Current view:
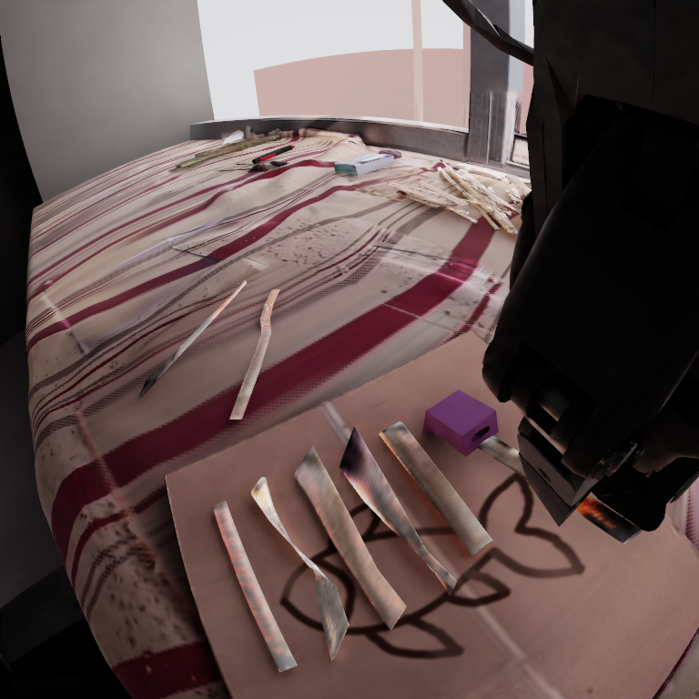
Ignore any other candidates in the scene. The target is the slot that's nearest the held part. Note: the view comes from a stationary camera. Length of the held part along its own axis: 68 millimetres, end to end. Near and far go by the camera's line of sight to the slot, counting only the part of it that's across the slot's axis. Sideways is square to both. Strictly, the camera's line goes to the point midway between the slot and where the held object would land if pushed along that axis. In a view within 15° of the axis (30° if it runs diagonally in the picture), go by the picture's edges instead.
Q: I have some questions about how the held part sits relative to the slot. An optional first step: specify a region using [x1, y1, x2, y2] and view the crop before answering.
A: [460, 400, 560, 500]
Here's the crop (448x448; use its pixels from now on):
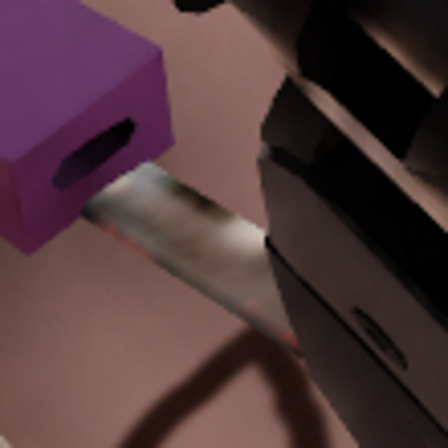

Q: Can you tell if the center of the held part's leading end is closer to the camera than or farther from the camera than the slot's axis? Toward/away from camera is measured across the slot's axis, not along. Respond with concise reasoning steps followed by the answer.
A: Leading end at [115, 188], slot at [94, 153]
Gap along the axis ≈ 2.4 mm
Pushed straight in, it lands at [97, 176]
Its miss has a component of 14.6 px farther from the camera
Scale that way ≈ 6.61 px/mm
Offset = 14.6 / 6.61 = 2.2 mm
Answer: Farther
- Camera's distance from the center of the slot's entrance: 14.3 cm
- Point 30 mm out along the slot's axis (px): [355, 322]
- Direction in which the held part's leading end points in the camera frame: [-0.42, -0.27, 0.87]
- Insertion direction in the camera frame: [-0.41, -0.27, 0.87]
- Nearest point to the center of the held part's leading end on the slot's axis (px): [113, 165]
